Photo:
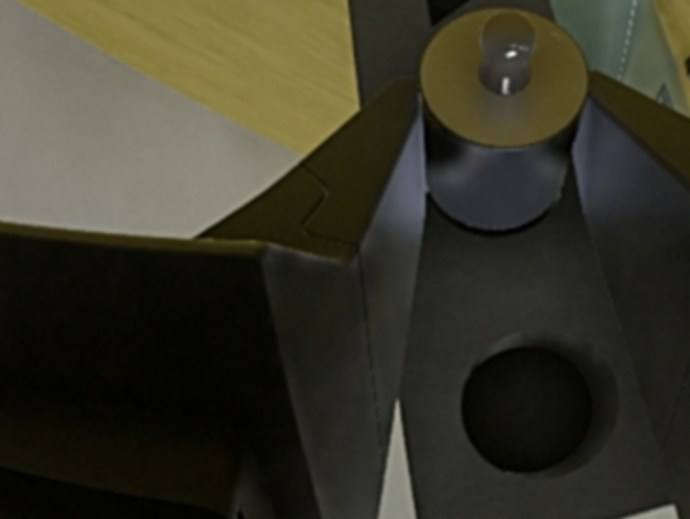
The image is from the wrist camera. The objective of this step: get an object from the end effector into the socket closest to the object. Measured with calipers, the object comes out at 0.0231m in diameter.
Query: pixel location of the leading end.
(494, 164)

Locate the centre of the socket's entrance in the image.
(493, 169)

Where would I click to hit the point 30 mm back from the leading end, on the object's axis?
(506, 59)

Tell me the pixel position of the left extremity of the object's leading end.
(424, 154)

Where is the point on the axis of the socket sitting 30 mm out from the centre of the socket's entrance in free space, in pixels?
(506, 90)

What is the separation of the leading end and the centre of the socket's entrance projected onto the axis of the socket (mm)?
8 mm

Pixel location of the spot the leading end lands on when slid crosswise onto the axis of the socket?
(496, 152)

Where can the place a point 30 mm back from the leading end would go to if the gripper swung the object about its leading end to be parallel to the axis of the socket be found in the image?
(508, 79)

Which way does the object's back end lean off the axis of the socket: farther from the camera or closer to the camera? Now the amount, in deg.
Farther, 5°

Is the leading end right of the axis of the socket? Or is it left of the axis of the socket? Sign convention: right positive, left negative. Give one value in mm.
0

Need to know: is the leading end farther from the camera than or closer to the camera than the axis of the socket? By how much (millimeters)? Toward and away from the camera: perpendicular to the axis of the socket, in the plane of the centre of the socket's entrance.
Closer, 2 mm

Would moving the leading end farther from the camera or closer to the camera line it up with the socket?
Farther

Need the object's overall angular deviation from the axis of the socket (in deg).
6°
